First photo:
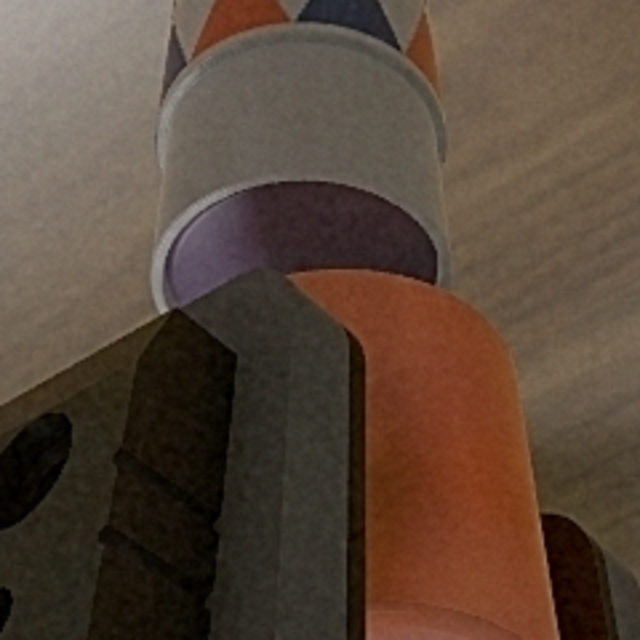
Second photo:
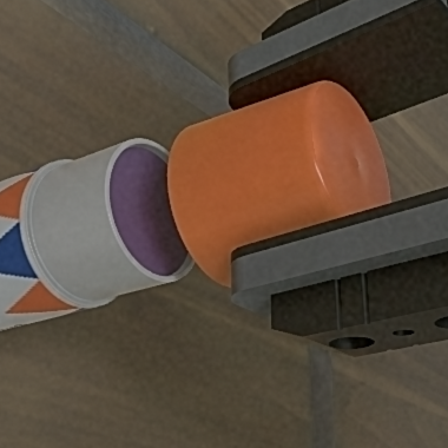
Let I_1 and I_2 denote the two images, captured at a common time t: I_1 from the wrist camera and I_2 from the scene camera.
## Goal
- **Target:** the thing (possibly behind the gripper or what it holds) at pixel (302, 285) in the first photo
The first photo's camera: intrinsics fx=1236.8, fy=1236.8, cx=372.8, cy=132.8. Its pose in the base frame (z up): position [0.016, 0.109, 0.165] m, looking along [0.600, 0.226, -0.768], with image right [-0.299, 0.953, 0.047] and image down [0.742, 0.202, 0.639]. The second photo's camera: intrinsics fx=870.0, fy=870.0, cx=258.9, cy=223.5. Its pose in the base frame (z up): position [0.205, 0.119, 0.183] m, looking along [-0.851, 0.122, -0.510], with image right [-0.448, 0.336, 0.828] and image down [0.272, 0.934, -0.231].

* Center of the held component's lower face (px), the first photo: (336, 398)
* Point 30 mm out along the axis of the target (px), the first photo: (304, 632)
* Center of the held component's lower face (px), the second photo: (218, 205)
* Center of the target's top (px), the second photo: (157, 209)
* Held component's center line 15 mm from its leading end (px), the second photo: (298, 180)
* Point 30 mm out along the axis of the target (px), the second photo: (310, 161)
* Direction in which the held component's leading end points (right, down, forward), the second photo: [-0.84, 0.24, 0.48]
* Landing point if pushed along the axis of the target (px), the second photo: (163, 222)
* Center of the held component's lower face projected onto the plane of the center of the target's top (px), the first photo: (333, 286)
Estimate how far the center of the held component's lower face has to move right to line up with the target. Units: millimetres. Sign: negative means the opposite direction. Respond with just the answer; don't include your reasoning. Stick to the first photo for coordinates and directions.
-3
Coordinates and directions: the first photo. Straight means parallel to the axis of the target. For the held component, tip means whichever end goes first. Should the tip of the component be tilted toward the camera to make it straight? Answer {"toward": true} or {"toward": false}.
{"toward": true}
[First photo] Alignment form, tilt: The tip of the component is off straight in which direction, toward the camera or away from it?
The tip is off straight by 2° away from the camera.
